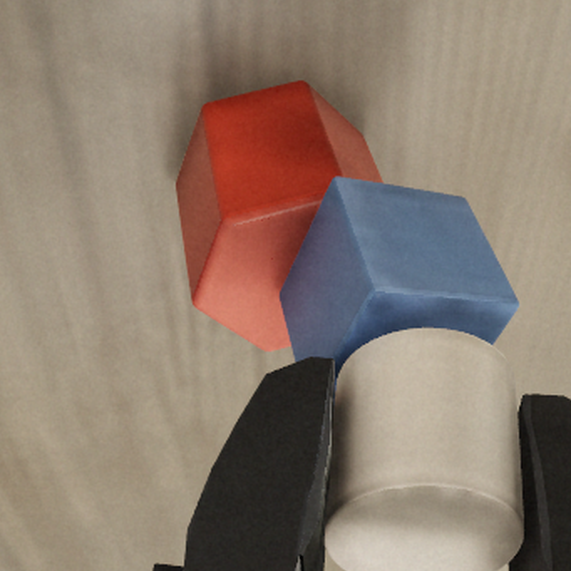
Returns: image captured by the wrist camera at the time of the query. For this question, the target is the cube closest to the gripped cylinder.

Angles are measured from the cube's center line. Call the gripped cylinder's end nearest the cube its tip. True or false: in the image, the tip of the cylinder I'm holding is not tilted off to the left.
True
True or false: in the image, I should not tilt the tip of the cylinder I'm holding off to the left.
False
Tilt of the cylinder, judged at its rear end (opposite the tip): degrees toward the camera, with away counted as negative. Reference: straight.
8°
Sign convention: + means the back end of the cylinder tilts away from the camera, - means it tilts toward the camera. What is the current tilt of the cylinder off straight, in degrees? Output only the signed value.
-8
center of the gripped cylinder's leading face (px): (426, 390)
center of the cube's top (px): (413, 361)
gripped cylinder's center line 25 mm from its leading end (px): (425, 518)
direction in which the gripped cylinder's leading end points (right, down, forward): [0.03, -0.65, 0.76]
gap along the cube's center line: 6.6 mm
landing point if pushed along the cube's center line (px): (414, 360)
